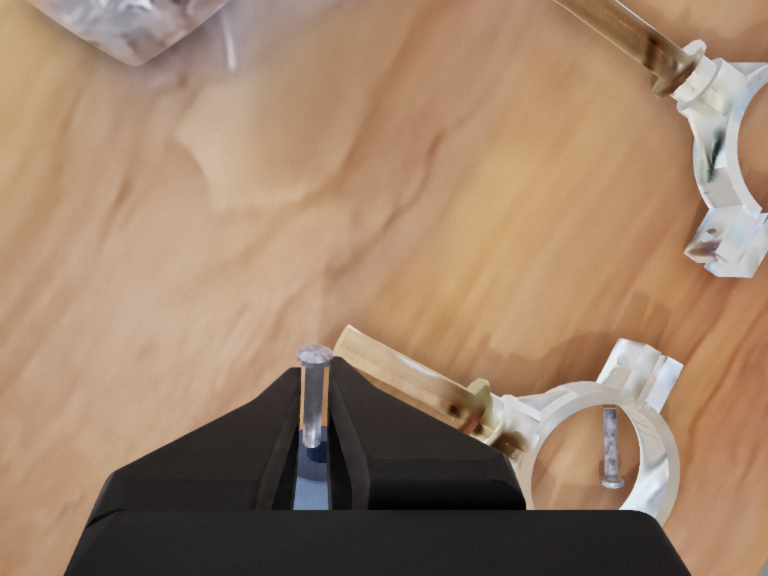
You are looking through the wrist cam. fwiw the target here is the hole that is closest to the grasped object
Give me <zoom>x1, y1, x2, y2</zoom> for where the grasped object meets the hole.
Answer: <zoom>210, 330, 410, 530</zoom>
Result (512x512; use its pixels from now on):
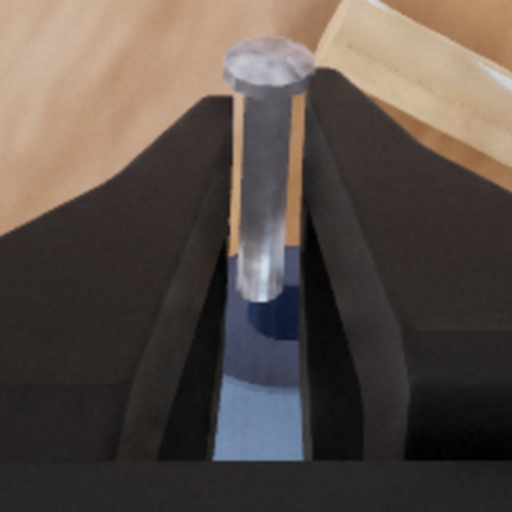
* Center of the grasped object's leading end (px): (259, 286)
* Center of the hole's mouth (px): (289, 312)
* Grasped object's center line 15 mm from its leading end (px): (265, 163)
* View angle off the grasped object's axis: 49.1 degrees
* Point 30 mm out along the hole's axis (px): (301, 61)
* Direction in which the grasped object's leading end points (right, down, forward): [-0.09, 0.89, 0.45]
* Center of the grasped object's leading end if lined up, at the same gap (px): (291, 257)
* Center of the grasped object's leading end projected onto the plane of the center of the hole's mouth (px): (257, 342)
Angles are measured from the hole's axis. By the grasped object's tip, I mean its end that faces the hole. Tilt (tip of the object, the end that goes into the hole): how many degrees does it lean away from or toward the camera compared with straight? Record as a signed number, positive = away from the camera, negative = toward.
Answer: 2.4°
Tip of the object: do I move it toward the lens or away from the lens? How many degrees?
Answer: Toward the lens, 2.4°
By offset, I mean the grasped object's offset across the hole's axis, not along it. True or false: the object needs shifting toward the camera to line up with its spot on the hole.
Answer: False
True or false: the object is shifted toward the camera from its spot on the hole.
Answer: True
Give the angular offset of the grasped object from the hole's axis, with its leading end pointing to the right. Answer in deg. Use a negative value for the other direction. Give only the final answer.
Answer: -0.5
